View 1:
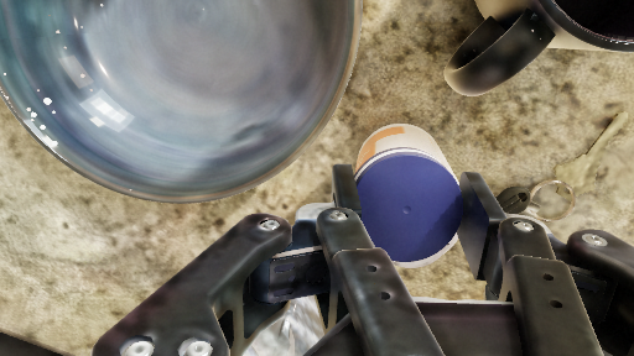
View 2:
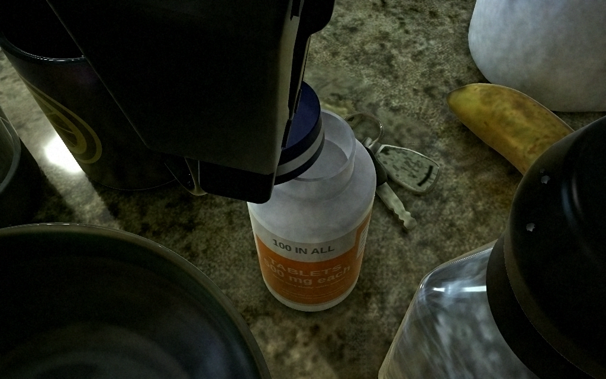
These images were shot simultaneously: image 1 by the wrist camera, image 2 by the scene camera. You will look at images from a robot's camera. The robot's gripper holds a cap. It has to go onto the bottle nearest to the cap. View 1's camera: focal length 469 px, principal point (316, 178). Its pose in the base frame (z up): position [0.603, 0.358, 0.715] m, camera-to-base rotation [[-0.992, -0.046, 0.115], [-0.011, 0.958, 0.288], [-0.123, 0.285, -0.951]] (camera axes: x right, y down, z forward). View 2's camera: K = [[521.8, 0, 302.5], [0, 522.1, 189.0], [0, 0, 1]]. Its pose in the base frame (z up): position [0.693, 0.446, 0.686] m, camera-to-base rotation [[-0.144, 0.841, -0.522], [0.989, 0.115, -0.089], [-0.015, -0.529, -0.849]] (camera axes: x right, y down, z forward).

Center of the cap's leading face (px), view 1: (401, 200)
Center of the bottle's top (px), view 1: (410, 231)
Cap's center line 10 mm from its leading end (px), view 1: (405, 207)
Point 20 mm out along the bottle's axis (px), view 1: (414, 254)
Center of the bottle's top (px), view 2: (309, 142)
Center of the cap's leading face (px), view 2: (264, 140)
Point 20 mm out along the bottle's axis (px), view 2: (309, 103)
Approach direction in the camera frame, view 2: [0.01, 0.53, 0.85]
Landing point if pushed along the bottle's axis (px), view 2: (265, 149)
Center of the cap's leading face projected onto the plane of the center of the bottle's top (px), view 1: (400, 195)

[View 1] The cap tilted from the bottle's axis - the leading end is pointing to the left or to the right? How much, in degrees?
Left, 7°

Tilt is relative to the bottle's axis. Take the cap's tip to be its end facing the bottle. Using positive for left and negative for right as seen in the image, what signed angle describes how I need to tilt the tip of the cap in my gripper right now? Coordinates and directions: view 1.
-7°

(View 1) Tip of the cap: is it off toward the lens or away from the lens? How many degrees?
Away from the lens, 4°

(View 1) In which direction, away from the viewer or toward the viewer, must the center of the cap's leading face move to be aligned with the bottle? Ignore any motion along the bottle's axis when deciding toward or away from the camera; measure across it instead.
Away

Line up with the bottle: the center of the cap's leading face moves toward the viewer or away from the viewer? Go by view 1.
Away

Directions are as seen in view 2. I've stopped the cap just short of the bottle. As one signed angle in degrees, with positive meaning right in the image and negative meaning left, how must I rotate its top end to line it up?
4°

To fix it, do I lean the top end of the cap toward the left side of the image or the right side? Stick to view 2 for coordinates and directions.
Right side

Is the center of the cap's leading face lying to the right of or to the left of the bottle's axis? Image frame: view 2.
Left
